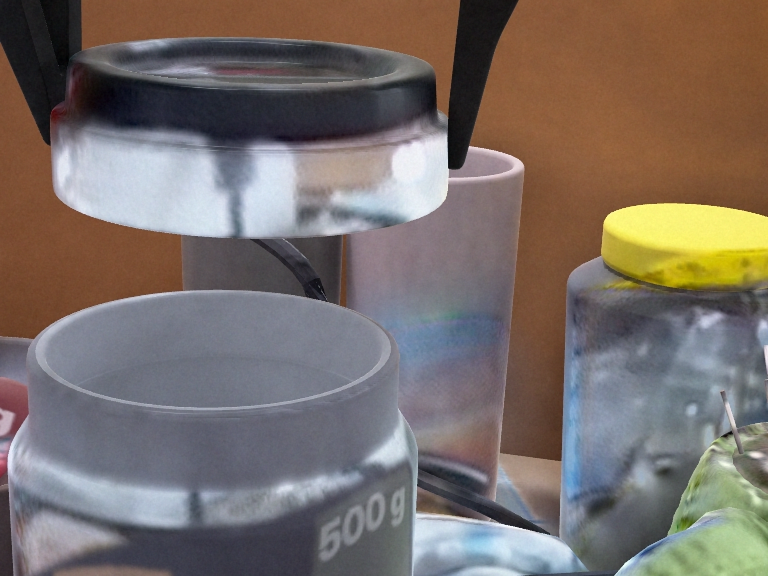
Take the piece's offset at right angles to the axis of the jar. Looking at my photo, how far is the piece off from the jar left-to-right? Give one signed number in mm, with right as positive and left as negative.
+8.1 mm
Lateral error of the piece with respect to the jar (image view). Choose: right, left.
Right
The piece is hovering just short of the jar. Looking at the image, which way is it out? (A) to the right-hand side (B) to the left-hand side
A
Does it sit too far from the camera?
Yes.
